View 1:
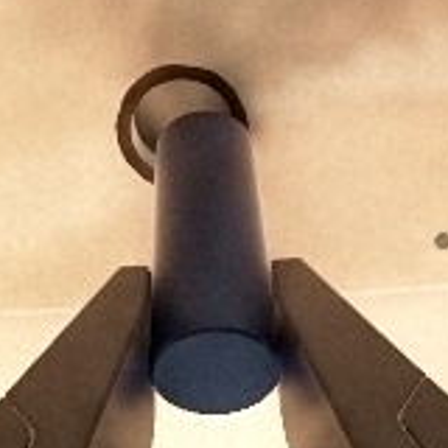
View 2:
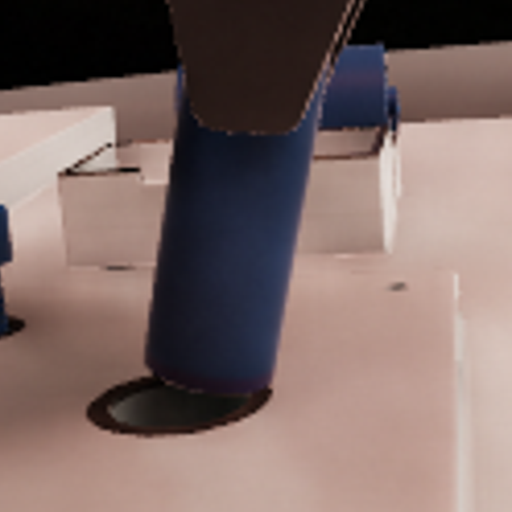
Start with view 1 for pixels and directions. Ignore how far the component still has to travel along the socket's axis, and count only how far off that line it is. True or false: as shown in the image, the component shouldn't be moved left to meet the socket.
False

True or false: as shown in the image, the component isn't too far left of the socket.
True

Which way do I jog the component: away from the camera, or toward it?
toward

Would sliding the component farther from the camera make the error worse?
Yes

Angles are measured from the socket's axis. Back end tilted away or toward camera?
away

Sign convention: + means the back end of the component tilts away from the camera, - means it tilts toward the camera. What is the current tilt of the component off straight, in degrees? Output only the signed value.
+15

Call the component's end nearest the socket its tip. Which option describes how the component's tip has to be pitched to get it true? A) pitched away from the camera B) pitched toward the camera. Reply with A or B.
A
